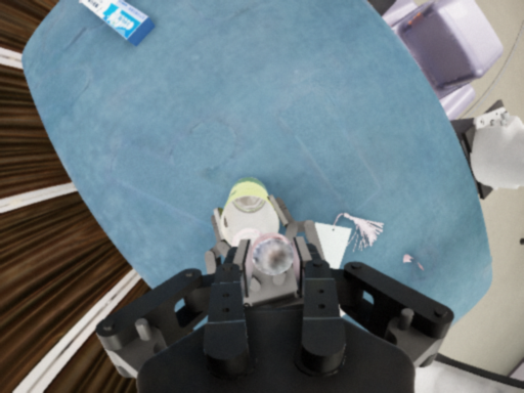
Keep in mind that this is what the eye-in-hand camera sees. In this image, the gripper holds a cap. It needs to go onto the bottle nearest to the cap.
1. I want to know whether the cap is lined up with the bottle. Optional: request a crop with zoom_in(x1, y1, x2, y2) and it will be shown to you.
zoom_in(210, 180, 320, 290)
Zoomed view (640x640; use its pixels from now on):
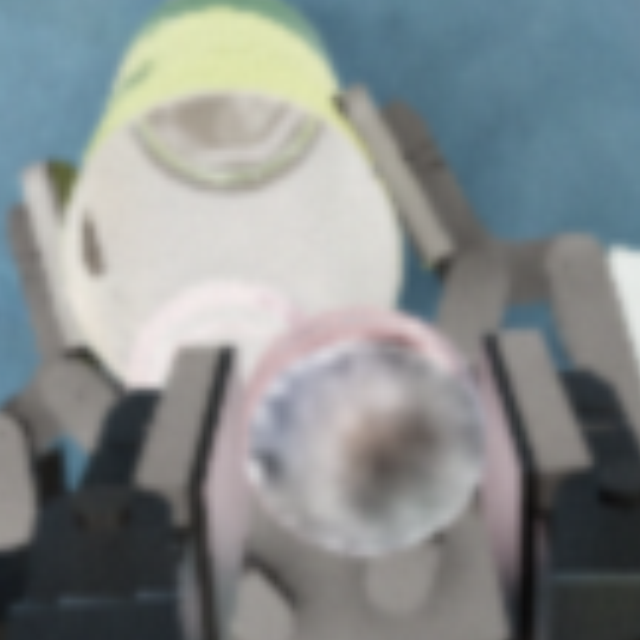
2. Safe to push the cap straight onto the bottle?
No. Shift the cap 16.3 mm to the left and 11.8 mm further from the camera. Then guide it straight on.
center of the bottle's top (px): (233, 405)
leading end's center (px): (360, 419)
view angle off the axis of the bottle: 24 degrees
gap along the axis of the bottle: 30.1 mm
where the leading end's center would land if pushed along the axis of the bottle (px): (353, 330)
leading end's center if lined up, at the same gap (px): (219, 503)
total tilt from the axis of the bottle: 2 degrees
